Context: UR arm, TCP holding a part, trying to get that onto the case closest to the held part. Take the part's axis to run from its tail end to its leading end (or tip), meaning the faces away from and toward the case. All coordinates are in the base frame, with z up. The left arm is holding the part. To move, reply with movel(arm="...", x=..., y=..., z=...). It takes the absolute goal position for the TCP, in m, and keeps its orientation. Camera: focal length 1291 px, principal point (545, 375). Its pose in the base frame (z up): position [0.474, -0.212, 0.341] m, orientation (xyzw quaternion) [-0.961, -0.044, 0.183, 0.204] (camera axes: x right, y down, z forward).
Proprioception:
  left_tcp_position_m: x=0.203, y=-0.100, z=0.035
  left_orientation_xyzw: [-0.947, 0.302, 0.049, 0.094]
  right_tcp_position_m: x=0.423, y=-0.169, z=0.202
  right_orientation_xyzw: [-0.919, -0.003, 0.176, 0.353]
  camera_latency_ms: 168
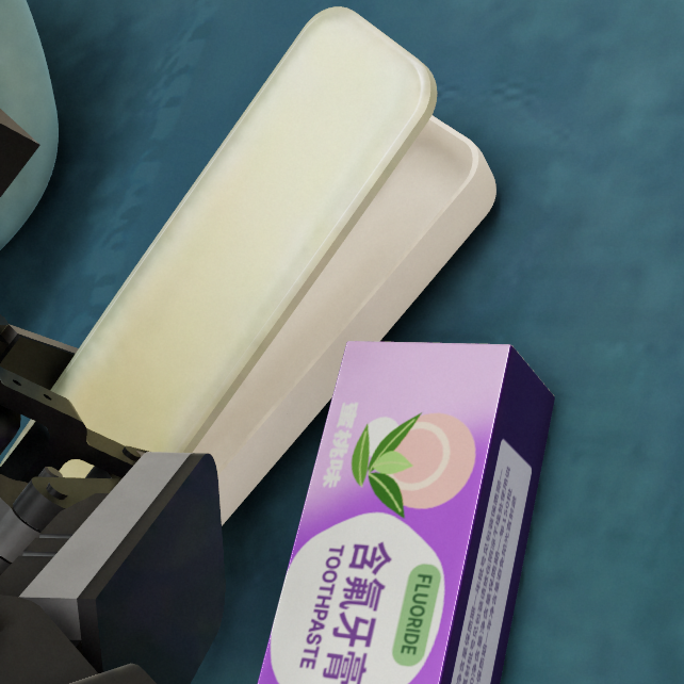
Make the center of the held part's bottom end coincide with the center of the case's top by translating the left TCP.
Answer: movel(arm="left", x=0.203, y=-0.100, z=0.009)
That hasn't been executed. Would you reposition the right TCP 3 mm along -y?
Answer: movel(arm="right", x=0.423, y=-0.172, z=0.202)
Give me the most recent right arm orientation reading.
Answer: [-0.919, -0.003, 0.176, 0.353]
